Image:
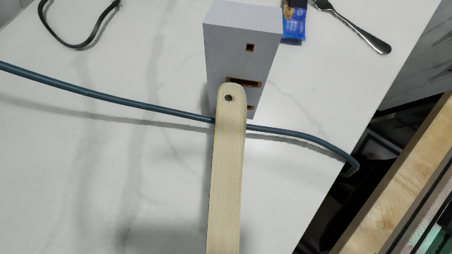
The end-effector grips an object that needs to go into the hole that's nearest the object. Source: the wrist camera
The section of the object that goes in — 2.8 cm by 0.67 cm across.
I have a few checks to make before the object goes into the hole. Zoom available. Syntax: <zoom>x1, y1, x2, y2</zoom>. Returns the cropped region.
<zoom>160, 40, 300, 180</zoom>
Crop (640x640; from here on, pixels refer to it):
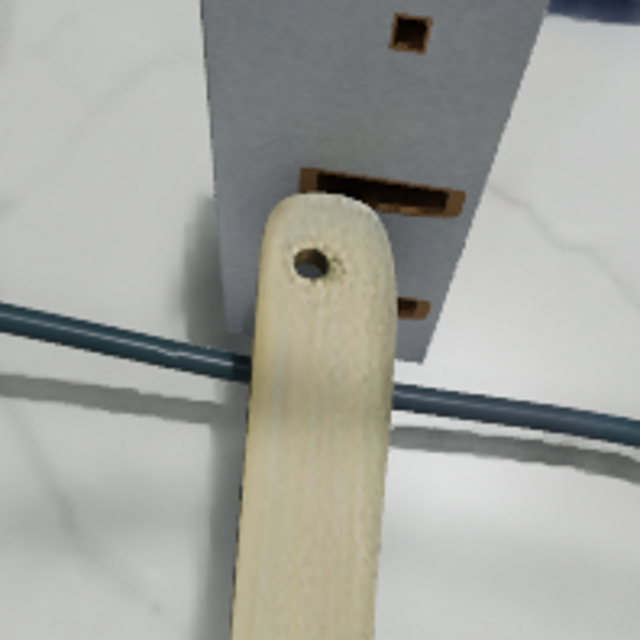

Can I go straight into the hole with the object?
Not yet. Swing the object's tail end 8° left and 10° toward the camera, pivoting on its leading end. Roll it 6° counterclockwise, as seen from its tail end. Move the object 11 mm right. Then guide it straight in.
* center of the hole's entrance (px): (380, 195)
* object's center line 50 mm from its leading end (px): (319, 421)
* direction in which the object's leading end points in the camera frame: [0.05, -0.93, 0.37]
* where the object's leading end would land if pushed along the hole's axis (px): (331, 188)
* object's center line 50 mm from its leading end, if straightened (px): (285, 397)
